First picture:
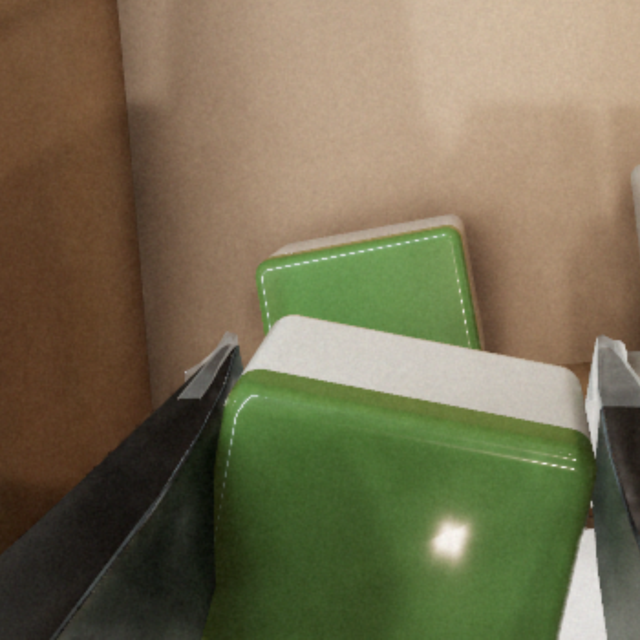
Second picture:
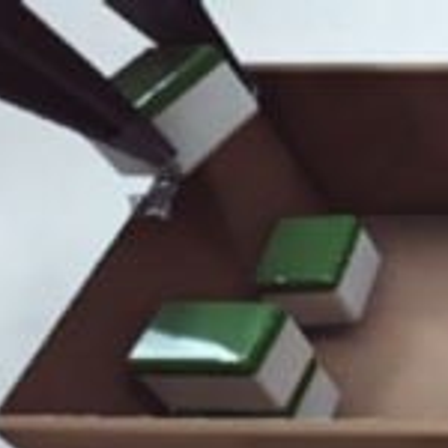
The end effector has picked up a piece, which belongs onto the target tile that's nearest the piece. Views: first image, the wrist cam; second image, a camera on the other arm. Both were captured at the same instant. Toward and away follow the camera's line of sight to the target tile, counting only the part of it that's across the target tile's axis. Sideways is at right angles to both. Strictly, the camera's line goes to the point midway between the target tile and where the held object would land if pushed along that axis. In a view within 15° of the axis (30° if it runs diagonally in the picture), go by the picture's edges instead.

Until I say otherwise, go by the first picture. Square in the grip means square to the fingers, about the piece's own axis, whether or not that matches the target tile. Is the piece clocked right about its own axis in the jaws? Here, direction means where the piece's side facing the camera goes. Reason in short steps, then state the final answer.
Across its leading end, its midline runs from (261, 412) to (557, 470)
Square in the fingers, that would run from (259, 441) to (561, 441)
So it's rolled about 12° right
Final answer: Yes

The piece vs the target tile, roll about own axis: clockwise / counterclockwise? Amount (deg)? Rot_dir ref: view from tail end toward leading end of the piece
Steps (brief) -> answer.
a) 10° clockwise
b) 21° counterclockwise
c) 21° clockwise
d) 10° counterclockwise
Across its leading end, its midline runs from (261, 412) to (557, 470)
Matched to the target tile, that would run from (262, 464) to (558, 418)
So it's rolled about 21° clockwise
Final answer: c

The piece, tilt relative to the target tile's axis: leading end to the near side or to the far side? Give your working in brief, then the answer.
If it were straight, the piece would be seen about 24° from end-on
It's seen about 33° from end-on
Its tail end leans 33 - 24 = 9° to the far side, so its leading end points to the near side
Final answer: Near side
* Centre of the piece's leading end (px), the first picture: (409, 441)
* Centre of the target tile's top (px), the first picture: (368, 325)
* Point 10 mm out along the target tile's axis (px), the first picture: (360, 340)
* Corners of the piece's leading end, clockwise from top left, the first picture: (280, 306), (581, 365), (535, 572), (243, 515)
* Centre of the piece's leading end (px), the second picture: (194, 144)
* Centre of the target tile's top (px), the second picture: (302, 247)
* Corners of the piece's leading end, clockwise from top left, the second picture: (121, 180), (203, 111), (265, 110), (185, 181)
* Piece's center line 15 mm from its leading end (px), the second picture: (156, 99)
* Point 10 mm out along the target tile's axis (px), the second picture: (287, 223)
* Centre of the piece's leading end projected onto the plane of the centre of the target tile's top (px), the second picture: (282, 267)
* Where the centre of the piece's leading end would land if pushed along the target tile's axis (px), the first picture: (432, 336)

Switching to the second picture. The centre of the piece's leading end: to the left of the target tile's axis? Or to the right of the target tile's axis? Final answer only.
Left

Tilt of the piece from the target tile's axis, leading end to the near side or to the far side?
Near side

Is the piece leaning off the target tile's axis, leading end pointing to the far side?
No
